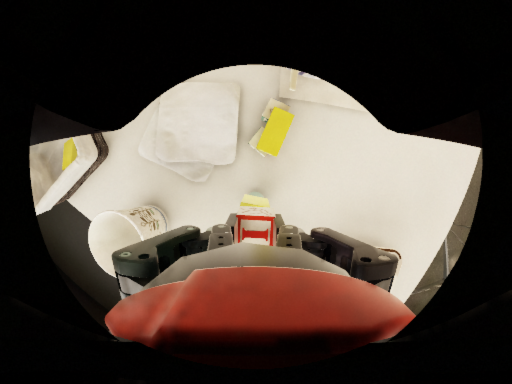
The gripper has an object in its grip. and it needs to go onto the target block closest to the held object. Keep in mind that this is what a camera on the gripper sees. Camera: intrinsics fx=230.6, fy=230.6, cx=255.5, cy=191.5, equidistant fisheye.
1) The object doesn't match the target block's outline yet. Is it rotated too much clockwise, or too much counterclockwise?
It's rotated too much counterclockwise.
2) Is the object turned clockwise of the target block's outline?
No.
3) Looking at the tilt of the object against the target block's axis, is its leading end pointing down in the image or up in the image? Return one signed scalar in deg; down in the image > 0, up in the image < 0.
-2.1
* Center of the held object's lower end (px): [256, 223]
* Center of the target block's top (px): [252, 219]
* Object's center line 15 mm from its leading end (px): [255, 228]
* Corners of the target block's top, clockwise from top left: [240, 201], [270, 207], [264, 236], [235, 230]
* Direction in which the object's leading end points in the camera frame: [0.03, -0.16, 0.99]
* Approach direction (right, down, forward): [0.00, -0.13, 0.99]
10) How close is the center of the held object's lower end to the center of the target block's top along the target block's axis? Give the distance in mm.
Unclear from nearly end-on: about 0 to 22 mm. A look from the side would settle it.
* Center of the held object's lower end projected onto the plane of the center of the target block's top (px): [256, 217]
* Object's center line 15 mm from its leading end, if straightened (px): [256, 227]
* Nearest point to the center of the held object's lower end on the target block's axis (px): [252, 224]
